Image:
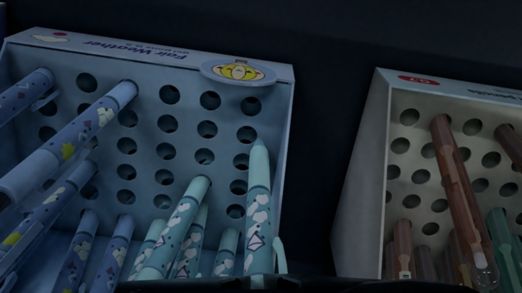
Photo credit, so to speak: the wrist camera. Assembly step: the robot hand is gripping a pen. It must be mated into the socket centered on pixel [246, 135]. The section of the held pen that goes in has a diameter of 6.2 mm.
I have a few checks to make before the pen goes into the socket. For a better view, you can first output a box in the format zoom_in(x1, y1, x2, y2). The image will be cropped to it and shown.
zoom_in(210, 90, 310, 190)
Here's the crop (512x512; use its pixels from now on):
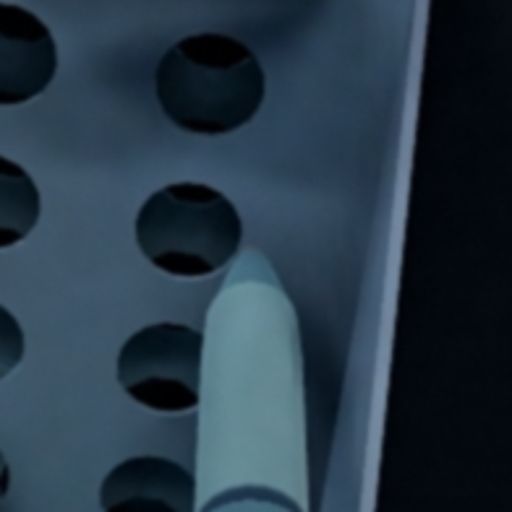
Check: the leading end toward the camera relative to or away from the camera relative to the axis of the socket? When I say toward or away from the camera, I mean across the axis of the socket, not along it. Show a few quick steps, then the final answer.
Leading end at (251,254), socket at (188,231)
Gap along the axis ≈ 1.7 mm
Pushed straight in, it lands at (251,247)
Its miss has a component of 13.0 px away from the camera
Scale that way ≈ 8.35 px/mm
Offset = 13.0 / 8.35 = 1.6 mm
=> Away
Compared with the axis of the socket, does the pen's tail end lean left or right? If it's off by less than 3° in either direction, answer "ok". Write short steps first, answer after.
Leading end at (251,254)
30 mm back along its center line: (251,407)
If it were straight, that would be at (249,380)
The difference has a component of 3.5 px right
At about 10.32 px/mm, that's 3.5 / 10.32 = 0.3 mm
Its tail end leans asin(0.3 / 30) = 1° that way, so its leading end points left
=> ok
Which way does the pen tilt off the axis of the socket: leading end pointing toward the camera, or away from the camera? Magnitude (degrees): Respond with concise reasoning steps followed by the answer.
Leading end at (251,254)
30 mm back along its center line: (251,407)
If it were straight, that would be at (249,380)
The difference has a component of 27.5 px away from the camera
At about 9.1 px/mm, that's 27.5 / 9.1 = 3.0 mm
Its tail end leans asin(3.0 / 30) = 6° that way, so its leading end points toward the camera
=> Toward, 6°
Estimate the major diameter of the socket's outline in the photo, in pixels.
108 px
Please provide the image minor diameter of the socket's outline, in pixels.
97 px
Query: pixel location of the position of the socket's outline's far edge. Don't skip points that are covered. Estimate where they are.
(186,280)
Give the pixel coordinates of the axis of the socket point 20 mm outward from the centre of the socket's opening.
(182,311)
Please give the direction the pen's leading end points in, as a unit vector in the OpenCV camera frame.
[0.00, -0.51, 0.86]
